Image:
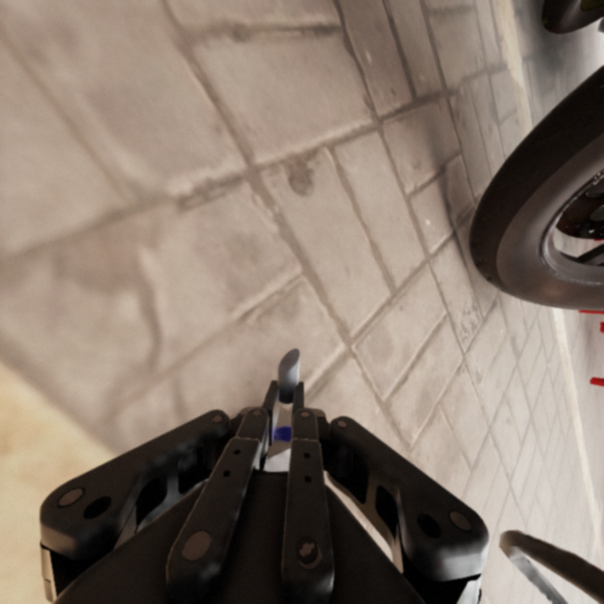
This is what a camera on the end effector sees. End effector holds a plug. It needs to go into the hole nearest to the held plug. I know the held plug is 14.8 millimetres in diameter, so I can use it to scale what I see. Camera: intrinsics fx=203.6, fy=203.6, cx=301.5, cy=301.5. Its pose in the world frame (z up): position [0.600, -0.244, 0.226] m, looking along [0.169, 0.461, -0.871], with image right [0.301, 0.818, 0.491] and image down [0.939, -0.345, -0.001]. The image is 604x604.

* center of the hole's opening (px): (286, 433)
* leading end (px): (287, 399)
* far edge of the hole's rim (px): (286, 426)
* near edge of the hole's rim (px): (285, 440)
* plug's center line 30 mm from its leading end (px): (288, 359)
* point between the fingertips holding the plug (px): (287, 394)
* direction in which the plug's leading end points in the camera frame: [-0.05, 0.99, 0.16]
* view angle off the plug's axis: 55°
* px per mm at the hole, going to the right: 1.4
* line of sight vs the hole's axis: 59°
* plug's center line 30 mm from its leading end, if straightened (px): (289, 357)
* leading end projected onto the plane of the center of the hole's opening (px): (285, 431)

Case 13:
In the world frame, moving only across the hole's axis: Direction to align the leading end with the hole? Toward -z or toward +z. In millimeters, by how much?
+z, 2 mm

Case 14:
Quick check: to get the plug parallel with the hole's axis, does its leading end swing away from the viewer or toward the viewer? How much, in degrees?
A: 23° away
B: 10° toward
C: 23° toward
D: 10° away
B

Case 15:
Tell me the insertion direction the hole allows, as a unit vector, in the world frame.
[0.92, -0.39, 0.00]

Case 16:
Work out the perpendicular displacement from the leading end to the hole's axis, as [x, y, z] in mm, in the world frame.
[-0.1, -0.3, 1.7]

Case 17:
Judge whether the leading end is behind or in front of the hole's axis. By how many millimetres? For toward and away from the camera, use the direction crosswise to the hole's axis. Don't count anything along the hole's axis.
behind, 2 mm

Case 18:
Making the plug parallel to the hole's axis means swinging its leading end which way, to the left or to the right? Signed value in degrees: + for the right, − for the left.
0

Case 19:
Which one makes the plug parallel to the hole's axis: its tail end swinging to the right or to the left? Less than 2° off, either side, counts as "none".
none

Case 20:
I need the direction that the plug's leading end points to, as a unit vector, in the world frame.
[0.94, -0.31, -0.16]
